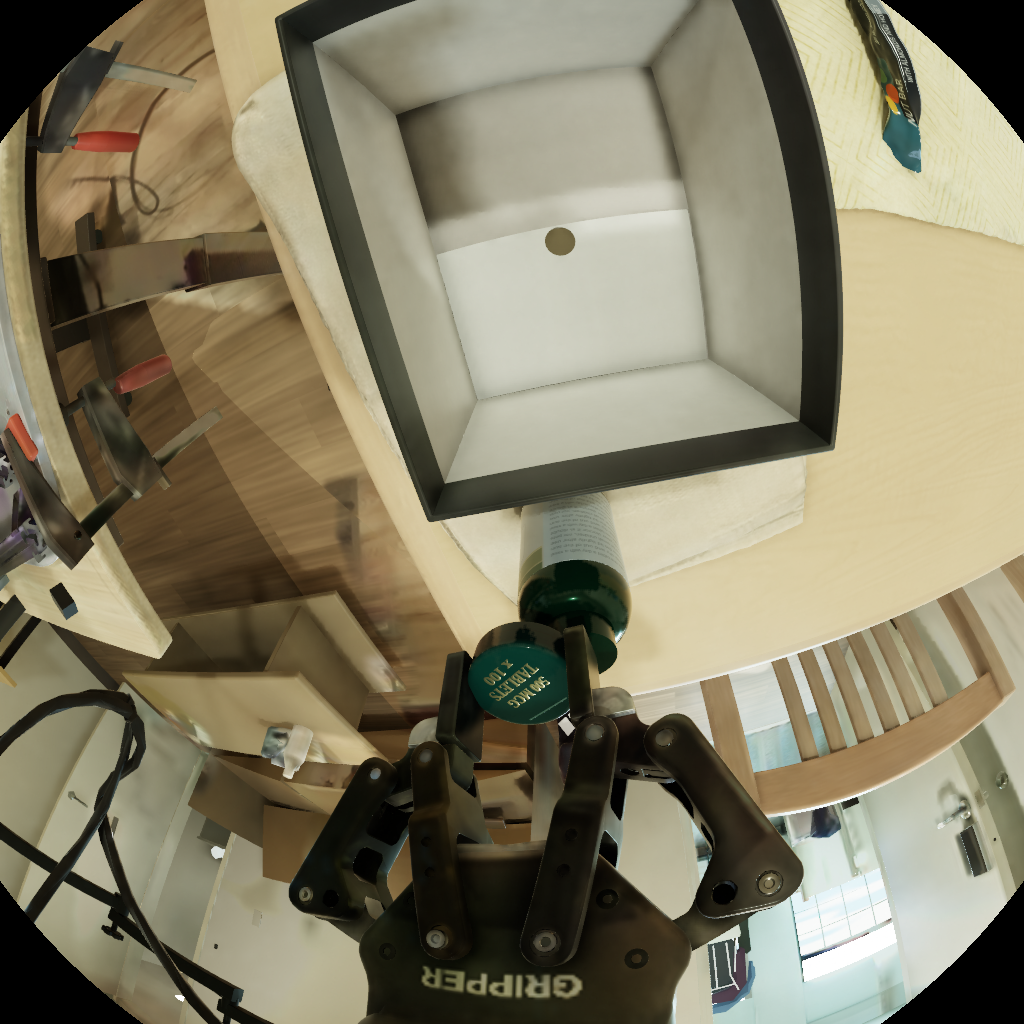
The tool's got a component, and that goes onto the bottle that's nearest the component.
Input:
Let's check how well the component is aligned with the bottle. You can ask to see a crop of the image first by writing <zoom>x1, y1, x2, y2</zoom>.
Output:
<zoom>390, 490, 680, 780</zoom>
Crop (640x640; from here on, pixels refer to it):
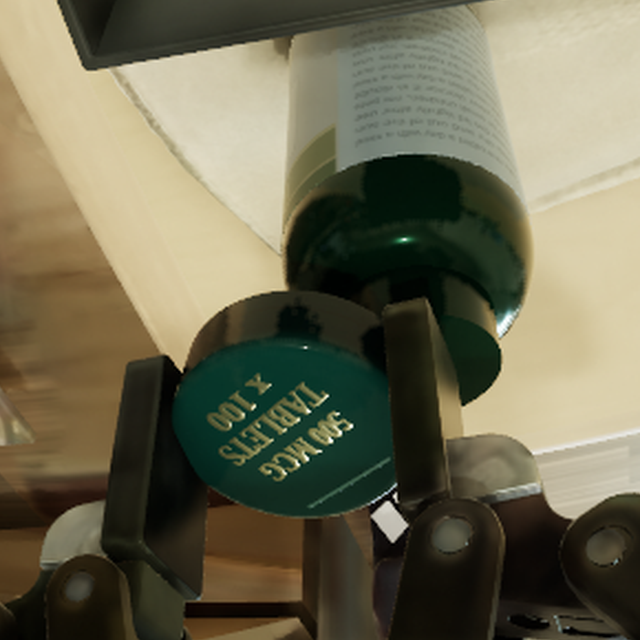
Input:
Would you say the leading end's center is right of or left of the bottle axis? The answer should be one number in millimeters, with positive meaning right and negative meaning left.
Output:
-20.0
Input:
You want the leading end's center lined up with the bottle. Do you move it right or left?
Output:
Right
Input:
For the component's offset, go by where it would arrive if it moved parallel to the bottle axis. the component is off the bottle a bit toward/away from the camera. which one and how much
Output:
toward, 5.5 mm
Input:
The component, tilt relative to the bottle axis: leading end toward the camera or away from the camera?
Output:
Away
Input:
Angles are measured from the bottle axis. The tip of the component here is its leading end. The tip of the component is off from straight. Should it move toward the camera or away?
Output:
toward
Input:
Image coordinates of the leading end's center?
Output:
(302, 384)
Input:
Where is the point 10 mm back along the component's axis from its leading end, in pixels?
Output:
(295, 422)
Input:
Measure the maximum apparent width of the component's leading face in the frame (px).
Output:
234 px
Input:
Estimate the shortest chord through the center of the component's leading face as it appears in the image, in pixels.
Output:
176 px
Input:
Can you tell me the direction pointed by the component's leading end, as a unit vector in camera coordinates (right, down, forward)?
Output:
[0.14, -0.34, 0.93]
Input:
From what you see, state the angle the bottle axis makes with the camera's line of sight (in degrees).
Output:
52 deg
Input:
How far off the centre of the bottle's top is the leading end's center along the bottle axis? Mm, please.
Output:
6.6 mm
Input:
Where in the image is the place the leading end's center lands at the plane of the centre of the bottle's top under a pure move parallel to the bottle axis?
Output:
(303, 354)
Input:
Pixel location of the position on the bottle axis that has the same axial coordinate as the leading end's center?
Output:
(419, 398)
